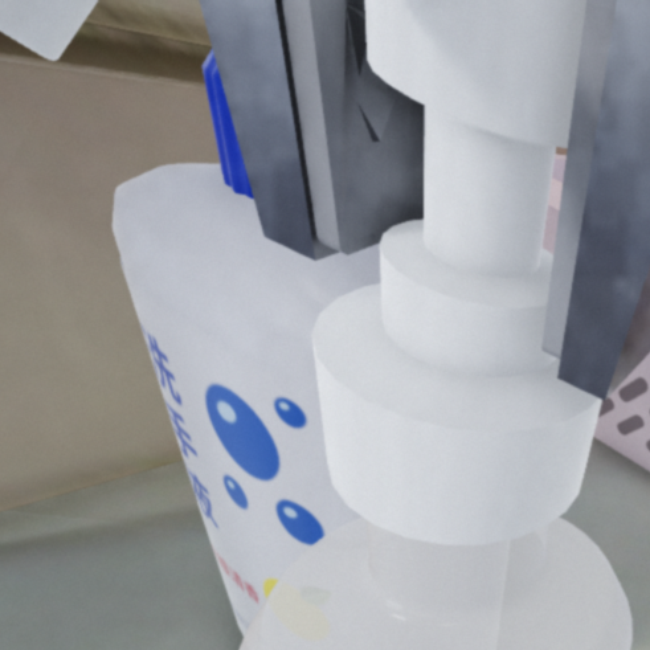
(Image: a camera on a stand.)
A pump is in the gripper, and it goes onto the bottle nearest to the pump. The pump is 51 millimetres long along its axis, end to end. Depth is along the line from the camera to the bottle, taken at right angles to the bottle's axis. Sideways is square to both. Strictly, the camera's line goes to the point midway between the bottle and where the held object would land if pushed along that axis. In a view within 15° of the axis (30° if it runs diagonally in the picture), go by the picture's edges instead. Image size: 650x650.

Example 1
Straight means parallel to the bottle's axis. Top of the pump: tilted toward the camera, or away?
Toward
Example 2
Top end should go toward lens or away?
away
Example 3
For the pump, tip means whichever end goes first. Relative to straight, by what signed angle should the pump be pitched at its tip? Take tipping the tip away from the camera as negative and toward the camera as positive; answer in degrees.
+10°
